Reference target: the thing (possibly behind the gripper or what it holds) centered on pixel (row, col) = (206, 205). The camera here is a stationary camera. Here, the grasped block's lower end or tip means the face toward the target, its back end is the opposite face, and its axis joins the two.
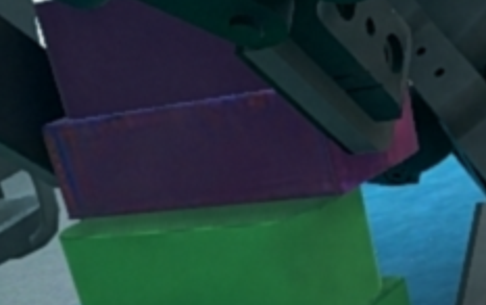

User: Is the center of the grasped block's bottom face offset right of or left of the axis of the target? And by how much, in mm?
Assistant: Right, 7.8 mm
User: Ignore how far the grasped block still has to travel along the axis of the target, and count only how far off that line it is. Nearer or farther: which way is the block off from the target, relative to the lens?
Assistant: Farther
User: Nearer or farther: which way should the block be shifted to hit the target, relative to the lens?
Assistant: Nearer
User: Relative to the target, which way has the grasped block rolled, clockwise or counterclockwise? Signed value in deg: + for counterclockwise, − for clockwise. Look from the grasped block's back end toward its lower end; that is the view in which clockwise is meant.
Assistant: -0.4
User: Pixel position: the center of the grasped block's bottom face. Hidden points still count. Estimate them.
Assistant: (242, 187)
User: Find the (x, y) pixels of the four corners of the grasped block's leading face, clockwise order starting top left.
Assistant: (68, 223), (163, 178), (420, 149), (343, 199)
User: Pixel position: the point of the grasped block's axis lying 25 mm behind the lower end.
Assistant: (208, 58)
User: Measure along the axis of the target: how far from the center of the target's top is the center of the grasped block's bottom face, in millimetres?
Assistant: 1.0 mm
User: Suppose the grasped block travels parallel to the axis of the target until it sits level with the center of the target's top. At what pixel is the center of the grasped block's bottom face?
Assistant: (243, 192)
